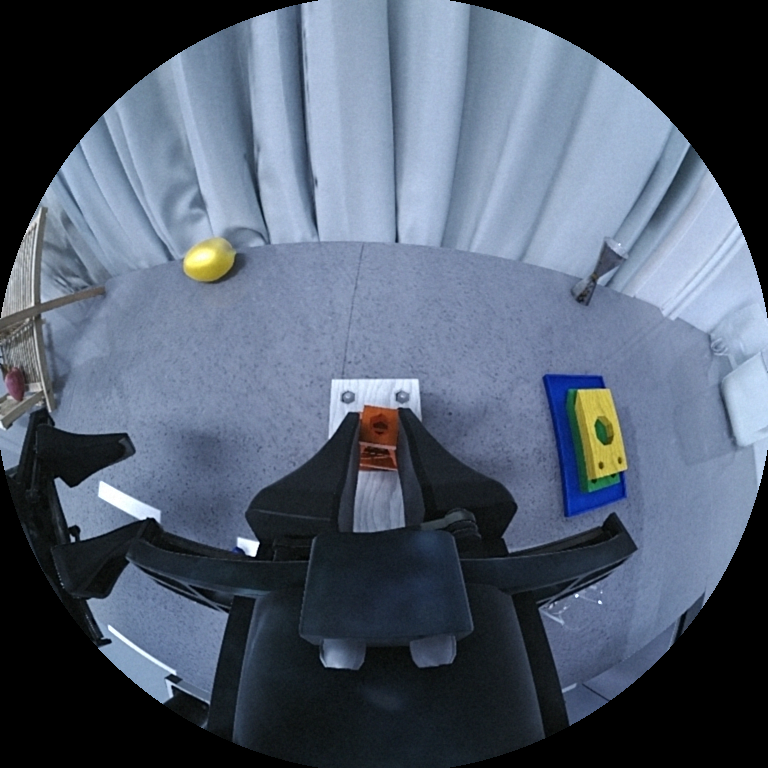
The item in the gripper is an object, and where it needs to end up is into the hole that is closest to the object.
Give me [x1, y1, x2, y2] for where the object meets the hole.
[320, 390, 440, 510]
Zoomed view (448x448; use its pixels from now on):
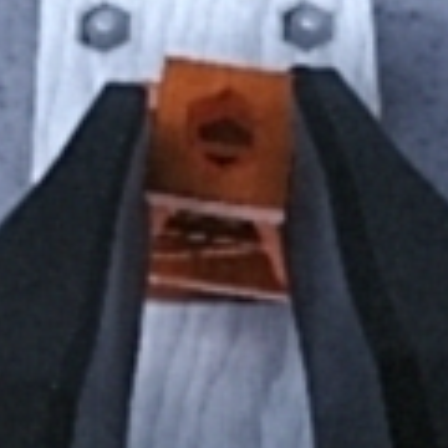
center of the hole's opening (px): (207, 200)
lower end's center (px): (220, 196)
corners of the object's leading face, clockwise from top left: (142, 92), (326, 119), (303, 303), (110, 275)
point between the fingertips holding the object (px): (220, 122)
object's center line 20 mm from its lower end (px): (222, 169)
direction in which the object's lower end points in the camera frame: [-0.03, 0.40, 0.92]
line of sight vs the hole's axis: 12 degrees
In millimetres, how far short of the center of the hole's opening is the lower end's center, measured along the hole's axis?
Hard to tell when looking along the axis: about 0 to 10 mm. A side view would settle it.
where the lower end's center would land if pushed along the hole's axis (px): (220, 198)
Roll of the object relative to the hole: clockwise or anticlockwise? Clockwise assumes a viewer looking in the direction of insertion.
clockwise
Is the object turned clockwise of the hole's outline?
Yes.
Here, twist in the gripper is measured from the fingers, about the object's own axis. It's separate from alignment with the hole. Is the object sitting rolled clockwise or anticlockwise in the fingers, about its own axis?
clockwise
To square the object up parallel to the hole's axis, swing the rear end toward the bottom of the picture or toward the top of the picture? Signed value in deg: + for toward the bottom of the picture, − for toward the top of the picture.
-1
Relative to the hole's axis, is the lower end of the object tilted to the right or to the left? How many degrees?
0 degrees
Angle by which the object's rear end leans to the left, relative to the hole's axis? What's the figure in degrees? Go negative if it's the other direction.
0
